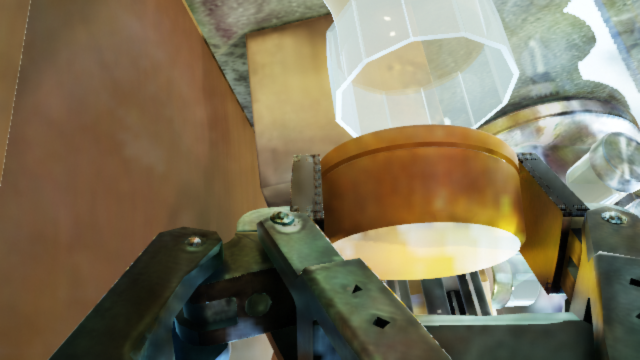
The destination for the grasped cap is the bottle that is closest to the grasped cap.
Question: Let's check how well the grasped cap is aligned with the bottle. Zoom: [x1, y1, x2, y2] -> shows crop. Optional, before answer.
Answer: [270, 0, 620, 350]
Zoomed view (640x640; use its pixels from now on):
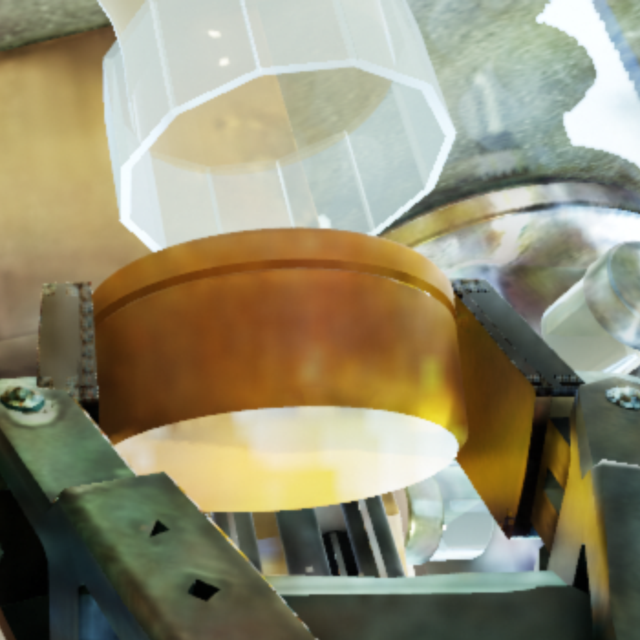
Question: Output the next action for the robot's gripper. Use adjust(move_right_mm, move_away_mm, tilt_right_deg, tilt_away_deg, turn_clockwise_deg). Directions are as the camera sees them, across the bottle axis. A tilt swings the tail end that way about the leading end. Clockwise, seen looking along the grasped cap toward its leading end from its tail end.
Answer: adjust(7.5, -14.0, 7, -3, 0)
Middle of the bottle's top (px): (283,179)
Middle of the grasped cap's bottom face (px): (262,313)
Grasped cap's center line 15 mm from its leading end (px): (270,408)
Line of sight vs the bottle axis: 55 degrees
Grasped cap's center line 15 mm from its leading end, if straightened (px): (282,403)
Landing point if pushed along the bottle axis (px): (246,243)
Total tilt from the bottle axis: 8 degrees
